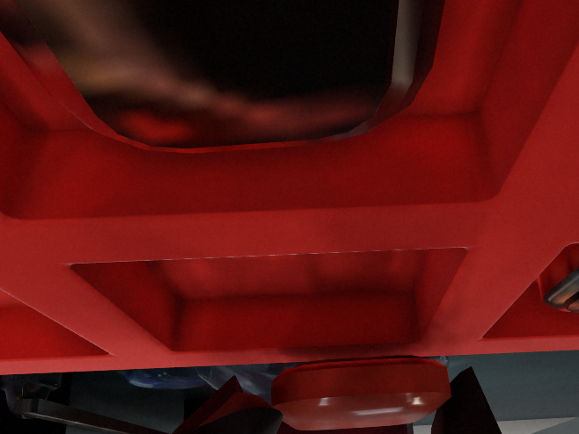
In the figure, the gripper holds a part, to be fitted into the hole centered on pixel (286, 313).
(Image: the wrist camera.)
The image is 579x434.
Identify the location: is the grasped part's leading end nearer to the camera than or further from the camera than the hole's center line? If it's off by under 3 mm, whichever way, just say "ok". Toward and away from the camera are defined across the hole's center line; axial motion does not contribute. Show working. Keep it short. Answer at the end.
Leading end at (354, 372), hole at (286, 313)
Gap along the axis ≈ 6.1 mm
Pushed straight in, it lands at (352, 342)
Its miss has a component of 31.8 px further from the camera
Scale that way ≈ 1.36 px/mm
Offset = 31.8 / 1.36 = 23.4 mm
So: further
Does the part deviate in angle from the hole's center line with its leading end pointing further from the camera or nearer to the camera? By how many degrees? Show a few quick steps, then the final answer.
Leading end at (354, 372)
10 mm back along its center line: (359, 424)
If it were straight, that would be at (358, 424)
The difference has a component of 0.1 px further from the camera
At about 0.58 px/mm, that's 0.1 / 0.58 = 0.2 mm
Its rear end leans asin(0.2 / 10) = 1° that way, so its leading end points nearer to the camera
So: nearer, 1°
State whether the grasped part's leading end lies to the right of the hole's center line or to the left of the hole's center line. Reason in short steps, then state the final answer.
Leading end at (354, 372), hole at (286, 313)
Gap along the axis ≈ 6.1 mm
Pushed straight in, it lands at (352, 342)
Its miss has a component of 64.4 px to the right
Scale that way ≈ 5.37 px/mm
Offset = 64.4 / 5.37 = 12.0 mm
So: right
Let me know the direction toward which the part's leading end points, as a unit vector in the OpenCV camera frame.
[-0.06, -0.93, 0.36]
